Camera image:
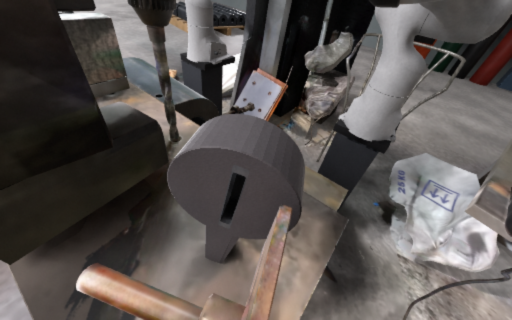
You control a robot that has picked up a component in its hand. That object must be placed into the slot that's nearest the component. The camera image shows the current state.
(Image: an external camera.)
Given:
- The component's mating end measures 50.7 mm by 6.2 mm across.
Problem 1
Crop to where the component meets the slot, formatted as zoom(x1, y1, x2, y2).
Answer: zoom(190, 120, 390, 320)
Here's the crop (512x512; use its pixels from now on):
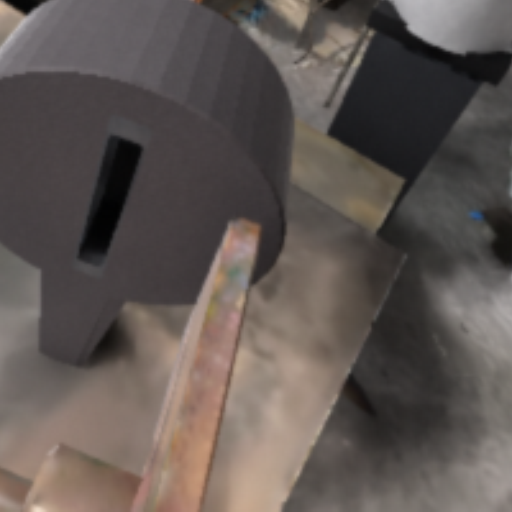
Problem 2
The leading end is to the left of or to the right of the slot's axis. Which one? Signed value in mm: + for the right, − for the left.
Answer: +29.1
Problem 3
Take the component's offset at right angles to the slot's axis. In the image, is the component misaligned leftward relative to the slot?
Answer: No
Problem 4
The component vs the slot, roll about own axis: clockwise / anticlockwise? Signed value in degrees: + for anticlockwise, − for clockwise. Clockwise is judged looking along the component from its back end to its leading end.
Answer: +5
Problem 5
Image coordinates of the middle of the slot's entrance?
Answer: (105, 210)
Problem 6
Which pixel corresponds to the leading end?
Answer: (218, 284)
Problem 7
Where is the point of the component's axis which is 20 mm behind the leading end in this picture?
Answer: (195, 375)
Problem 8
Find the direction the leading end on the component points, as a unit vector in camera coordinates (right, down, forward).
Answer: [0.29, -0.60, 0.74]
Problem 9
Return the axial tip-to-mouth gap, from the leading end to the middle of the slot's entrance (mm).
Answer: 9.9
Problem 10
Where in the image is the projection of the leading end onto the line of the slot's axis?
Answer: (91, 245)
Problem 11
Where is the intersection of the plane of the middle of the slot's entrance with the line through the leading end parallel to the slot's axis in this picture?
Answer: (225, 246)
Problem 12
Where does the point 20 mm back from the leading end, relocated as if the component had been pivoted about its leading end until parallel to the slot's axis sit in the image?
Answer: (201, 378)
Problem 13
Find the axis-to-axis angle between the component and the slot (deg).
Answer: 4
